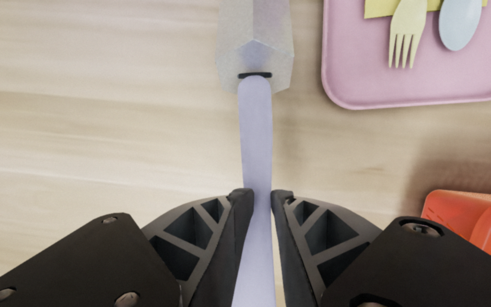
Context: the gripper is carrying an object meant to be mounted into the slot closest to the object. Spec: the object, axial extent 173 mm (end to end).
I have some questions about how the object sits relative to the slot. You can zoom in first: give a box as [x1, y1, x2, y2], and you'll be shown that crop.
[200, 40, 360, 200]
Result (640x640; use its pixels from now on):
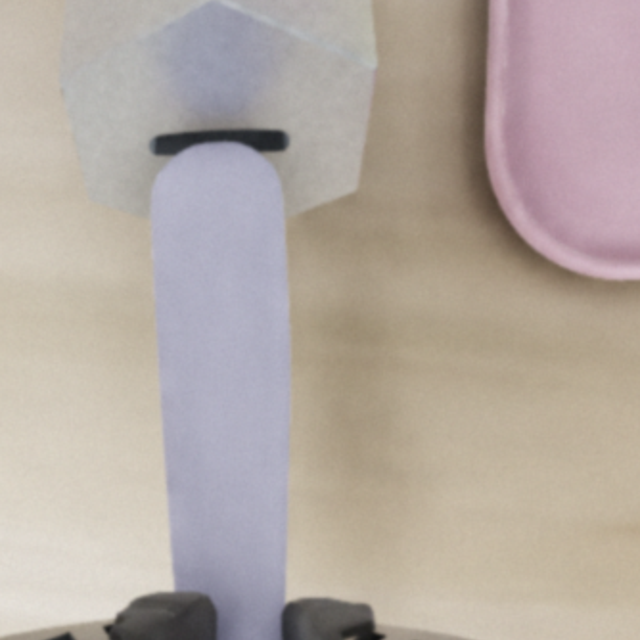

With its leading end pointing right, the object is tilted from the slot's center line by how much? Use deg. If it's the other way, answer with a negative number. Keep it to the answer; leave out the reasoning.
0.1

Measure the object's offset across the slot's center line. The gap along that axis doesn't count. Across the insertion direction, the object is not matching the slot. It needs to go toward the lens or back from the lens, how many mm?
Back from the lens, 2.5 mm.

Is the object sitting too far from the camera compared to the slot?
No

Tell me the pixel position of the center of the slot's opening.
[219, 142]

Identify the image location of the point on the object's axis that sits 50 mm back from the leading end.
[218, 441]

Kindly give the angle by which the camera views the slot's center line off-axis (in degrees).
47.5°

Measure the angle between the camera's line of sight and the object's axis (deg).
47.6°

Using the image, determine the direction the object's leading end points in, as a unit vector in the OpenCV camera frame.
[0.01, -0.92, 0.39]

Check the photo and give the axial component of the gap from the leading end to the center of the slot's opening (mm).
2.9 mm

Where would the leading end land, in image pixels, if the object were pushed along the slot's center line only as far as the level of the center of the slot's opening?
[217, 130]
